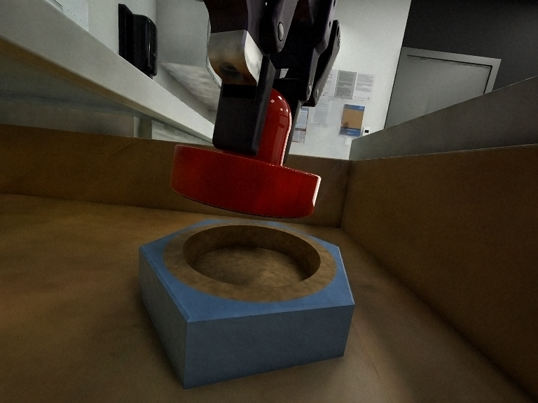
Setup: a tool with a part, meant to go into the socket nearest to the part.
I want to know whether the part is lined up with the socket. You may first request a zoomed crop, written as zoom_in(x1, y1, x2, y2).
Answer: zoom_in(90, 110, 370, 390)
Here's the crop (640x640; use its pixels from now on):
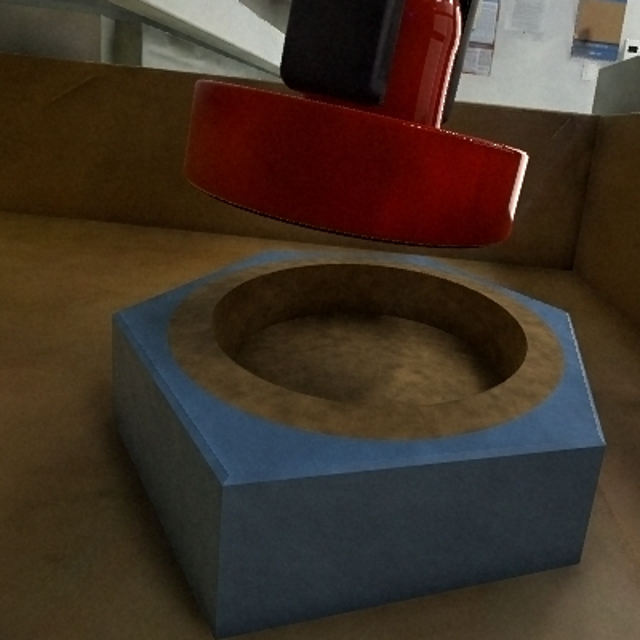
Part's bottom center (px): [355, 201]
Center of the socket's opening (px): [374, 311]
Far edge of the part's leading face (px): [361, 183]
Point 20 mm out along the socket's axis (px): [383, 235]
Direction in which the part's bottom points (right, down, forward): [-0.21, 0.96, 0.16]
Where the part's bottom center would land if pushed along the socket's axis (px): [344, 307]
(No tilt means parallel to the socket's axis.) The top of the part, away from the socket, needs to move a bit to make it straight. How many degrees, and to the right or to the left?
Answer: 5° to the left
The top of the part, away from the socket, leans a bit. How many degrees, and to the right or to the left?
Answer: 5° to the right
